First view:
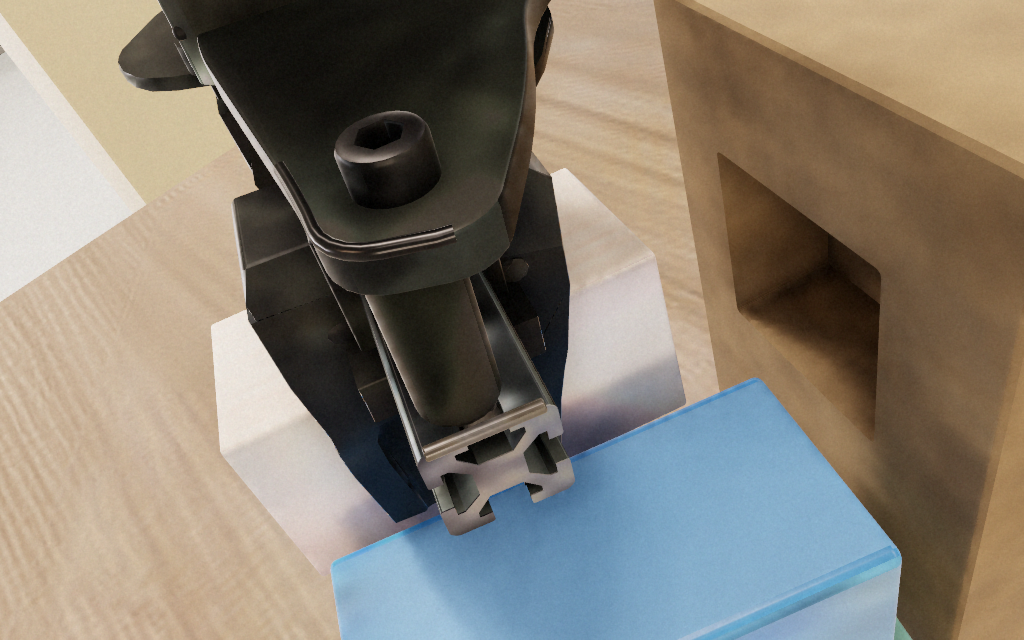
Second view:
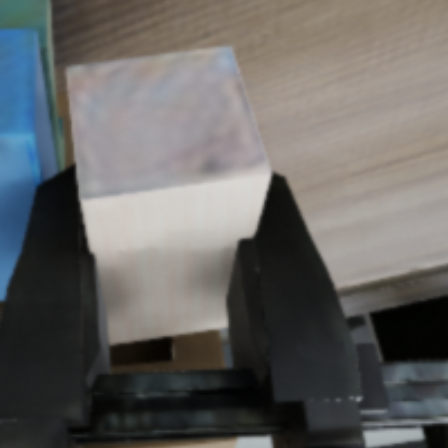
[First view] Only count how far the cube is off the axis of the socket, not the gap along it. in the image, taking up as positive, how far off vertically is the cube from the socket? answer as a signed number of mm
+13 mm
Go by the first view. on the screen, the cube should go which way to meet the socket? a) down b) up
a
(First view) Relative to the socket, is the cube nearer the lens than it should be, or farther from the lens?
Farther
